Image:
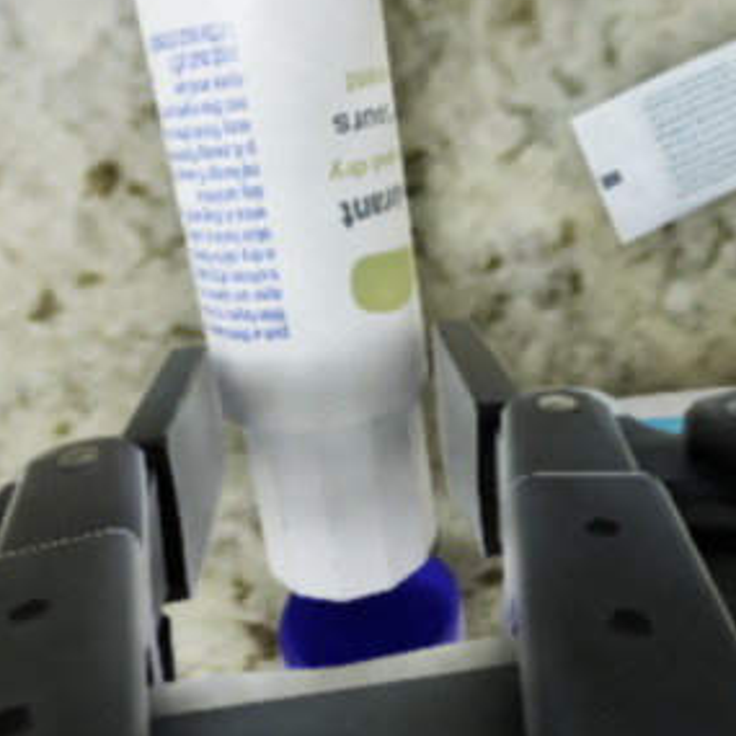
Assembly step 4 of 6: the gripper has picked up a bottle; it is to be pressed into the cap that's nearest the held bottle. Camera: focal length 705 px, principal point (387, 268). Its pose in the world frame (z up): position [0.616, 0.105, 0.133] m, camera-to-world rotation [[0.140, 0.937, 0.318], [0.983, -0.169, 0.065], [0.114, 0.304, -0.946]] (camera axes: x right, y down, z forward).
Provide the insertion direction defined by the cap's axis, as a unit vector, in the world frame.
[1.00, 0.00, 0.01]
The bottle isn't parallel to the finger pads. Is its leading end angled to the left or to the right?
Right
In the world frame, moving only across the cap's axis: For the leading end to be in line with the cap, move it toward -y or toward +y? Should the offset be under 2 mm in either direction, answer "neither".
neither
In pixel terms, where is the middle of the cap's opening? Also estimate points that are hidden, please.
(369, 607)
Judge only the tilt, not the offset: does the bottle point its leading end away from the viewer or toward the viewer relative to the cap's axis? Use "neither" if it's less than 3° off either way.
neither
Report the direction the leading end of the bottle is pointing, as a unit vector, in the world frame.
[1.00, -0.02, 0.04]
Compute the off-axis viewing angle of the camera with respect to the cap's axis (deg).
47°
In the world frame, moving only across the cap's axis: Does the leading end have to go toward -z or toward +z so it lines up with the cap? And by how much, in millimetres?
-z, 0.5 mm
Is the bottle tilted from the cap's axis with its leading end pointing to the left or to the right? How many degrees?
Left, 1°
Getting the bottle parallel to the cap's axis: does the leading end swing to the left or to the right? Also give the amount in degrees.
Right, 1°
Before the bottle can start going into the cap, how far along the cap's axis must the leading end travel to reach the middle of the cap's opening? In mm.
17.4 mm
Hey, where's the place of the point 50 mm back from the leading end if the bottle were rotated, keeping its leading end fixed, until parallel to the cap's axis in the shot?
(306, 297)
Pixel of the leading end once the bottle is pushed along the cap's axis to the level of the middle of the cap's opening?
(365, 610)
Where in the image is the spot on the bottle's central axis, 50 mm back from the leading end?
(311, 294)
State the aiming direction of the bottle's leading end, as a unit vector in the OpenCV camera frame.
[0.13, 0.95, 0.28]
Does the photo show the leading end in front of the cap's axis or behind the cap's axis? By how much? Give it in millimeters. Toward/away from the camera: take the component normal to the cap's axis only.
In front, 0.5 mm
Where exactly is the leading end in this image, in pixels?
(352, 538)
